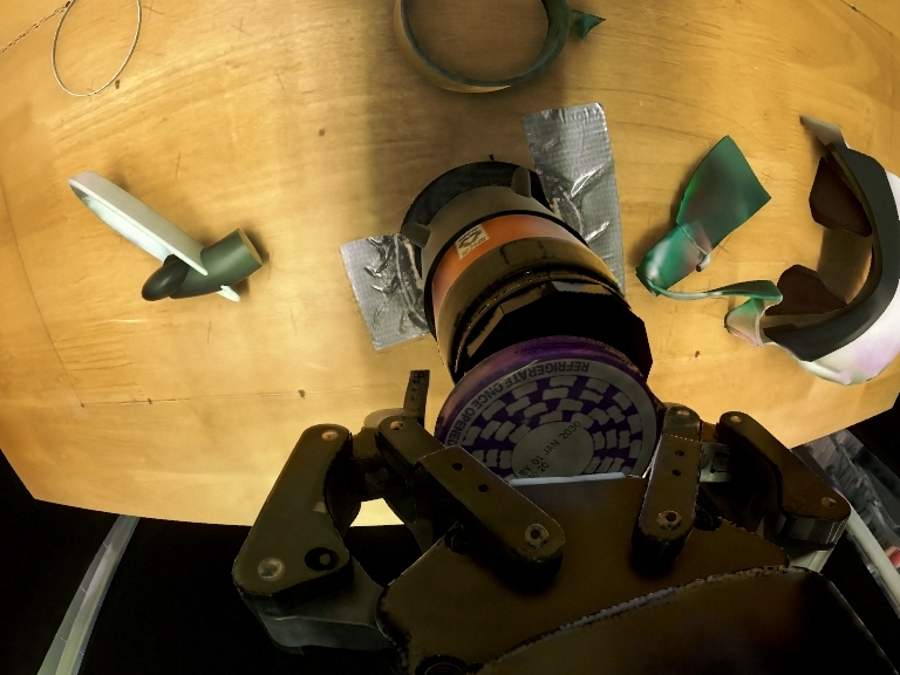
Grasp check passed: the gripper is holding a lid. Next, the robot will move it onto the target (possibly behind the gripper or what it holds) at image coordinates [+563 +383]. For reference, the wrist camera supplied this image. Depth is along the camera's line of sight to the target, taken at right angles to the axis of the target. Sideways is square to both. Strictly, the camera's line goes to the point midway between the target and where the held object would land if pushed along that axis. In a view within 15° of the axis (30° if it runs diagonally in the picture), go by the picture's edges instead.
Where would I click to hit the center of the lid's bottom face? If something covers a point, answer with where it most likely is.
[547, 439]

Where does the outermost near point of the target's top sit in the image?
[528, 301]

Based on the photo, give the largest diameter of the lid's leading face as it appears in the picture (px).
223

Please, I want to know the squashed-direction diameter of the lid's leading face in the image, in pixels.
174

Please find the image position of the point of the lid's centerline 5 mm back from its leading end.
[550, 449]

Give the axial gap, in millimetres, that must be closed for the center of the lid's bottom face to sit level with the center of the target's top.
9.0 mm

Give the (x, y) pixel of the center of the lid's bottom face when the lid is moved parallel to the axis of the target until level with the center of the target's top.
[540, 420]

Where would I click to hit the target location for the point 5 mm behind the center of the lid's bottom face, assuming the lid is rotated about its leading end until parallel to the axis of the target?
[551, 450]

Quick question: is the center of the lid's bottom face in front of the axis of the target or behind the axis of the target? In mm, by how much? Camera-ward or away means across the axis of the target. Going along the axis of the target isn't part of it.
9.6 mm behind

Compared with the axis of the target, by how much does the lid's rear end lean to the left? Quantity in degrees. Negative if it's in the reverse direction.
0

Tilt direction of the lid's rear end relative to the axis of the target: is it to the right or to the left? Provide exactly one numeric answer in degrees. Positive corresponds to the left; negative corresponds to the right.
0

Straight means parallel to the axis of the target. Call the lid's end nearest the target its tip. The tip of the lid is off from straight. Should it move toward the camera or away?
toward
